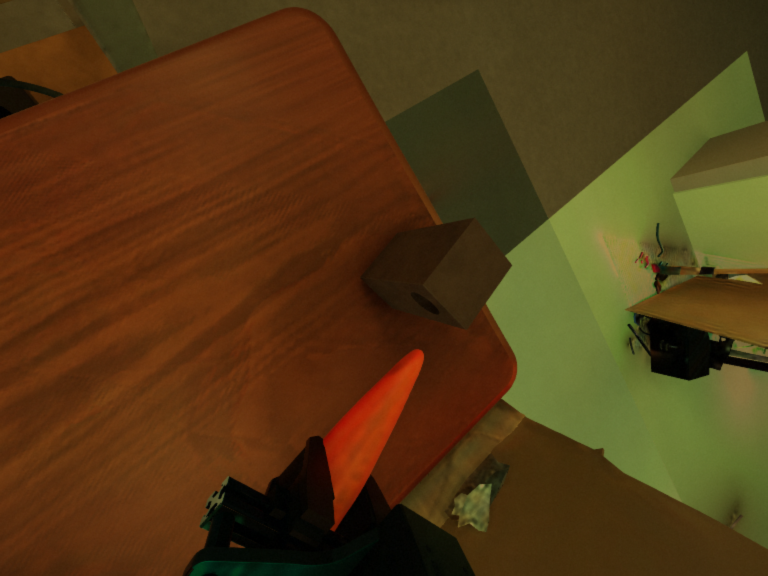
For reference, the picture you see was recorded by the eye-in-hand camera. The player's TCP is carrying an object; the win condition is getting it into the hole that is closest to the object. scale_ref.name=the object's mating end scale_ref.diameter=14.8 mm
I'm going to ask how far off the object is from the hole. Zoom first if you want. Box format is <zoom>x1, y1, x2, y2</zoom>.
<zoom>350, 240, 550, 440</zoom>
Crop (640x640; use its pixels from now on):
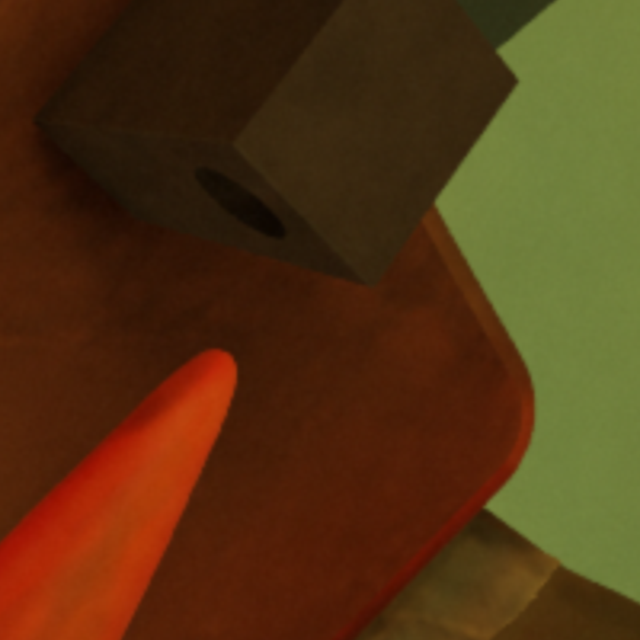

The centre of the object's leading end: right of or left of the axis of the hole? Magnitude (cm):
1.3 cm right

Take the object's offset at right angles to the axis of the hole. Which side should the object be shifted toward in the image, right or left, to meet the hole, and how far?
Left, 13 mm

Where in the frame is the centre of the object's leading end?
(228, 353)

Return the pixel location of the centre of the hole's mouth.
(239, 203)

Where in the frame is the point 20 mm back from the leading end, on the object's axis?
(152, 458)

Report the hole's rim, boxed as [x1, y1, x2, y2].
[194, 167, 286, 238]

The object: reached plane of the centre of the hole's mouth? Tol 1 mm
No

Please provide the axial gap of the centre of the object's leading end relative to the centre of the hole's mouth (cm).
2.1

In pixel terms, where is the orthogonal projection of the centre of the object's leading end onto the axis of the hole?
(162, 303)

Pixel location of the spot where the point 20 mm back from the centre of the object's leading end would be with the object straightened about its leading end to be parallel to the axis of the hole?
(151, 457)

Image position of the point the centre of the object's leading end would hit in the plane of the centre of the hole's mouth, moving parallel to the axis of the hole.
(304, 249)
